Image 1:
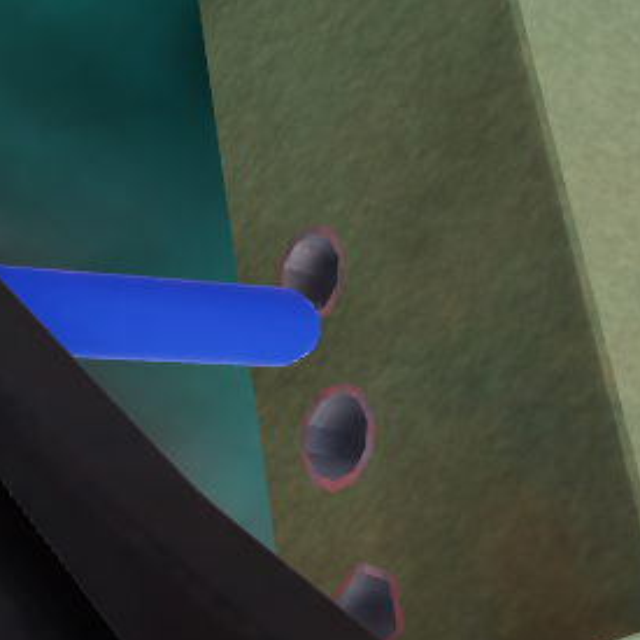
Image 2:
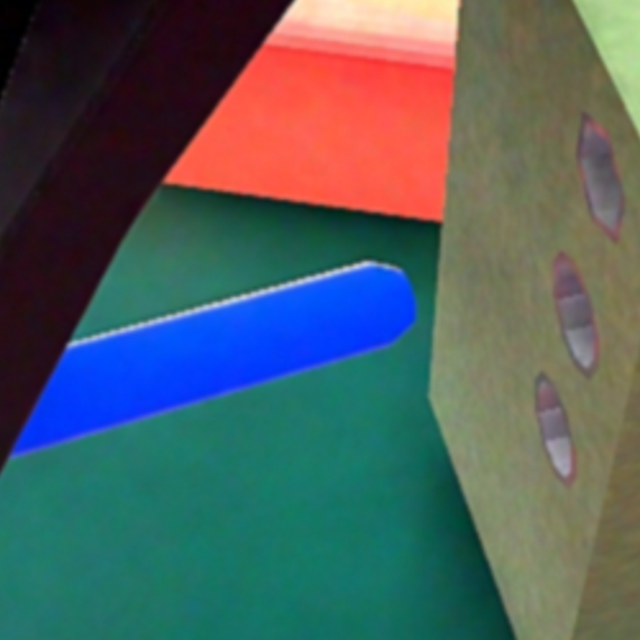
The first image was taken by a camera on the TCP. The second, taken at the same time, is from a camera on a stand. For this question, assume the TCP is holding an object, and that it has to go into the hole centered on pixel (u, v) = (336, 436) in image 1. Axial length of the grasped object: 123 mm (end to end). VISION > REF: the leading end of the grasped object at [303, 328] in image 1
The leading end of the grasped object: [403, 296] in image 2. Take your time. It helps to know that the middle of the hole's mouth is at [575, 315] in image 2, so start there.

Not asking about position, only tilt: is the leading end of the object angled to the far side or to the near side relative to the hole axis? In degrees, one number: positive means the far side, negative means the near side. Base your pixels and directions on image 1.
-3
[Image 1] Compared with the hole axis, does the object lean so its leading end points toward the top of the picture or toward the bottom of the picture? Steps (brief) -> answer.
Leading end at [303, 328]
20 mm back along its center line: [132, 317]
If it were straight, that would be at [144, 288]
The difference has a component of 31.1 px toward the bottom of the picture
At about 10.84 px/mm, that's 31.1 / 10.84 = 2.9 mm
Its tail end leans asin(2.9 / 20) = 8° that way, so its leading end points toward the top of the picture
Answer: up
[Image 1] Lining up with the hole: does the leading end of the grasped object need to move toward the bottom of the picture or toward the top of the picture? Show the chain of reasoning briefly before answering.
Leading end at [303, 328], hole at [336, 436]
Gap along the axis ≈ 12.5 mm
Pushed straight in, it lands at [392, 350]
Its miss has a component of 96.1 px toward the top of the picture
Scale that way ≈ 9.6 px/mm
Offset = 96.1 / 9.6 = 10.0 mm
Answer: down
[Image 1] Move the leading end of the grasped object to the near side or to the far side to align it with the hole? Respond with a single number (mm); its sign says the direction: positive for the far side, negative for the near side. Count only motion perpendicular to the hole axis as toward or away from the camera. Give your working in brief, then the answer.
Image 1: leading end at [303, 328], hole at [336, 436]
Image 2: leading end at [403, 296], hole at [575, 315]
Let g be the gap along the axis, d the offset away from image 1's camera, and s the offset downward in image 1
s ≈ -10.0 mm
In image 1 it looks 5.2 mm out along the axis: 0.74 g + 0.68 d + 0.03 s = 5.2
In image 2 it looks -5.3 mm across the axis (down is positive): 1.0 d - 0.03 s = -5.3
Solving: g = 12.6 mm, d = -5.6 mm
Answer: 5.6
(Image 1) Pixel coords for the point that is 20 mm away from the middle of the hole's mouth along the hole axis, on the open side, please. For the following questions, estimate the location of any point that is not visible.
[190, 406]
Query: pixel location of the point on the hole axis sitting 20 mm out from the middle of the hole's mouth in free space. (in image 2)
[355, 368]
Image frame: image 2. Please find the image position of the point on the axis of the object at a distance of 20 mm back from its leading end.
[194, 356]
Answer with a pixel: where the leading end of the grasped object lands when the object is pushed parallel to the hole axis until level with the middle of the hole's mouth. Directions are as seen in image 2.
[532, 266]
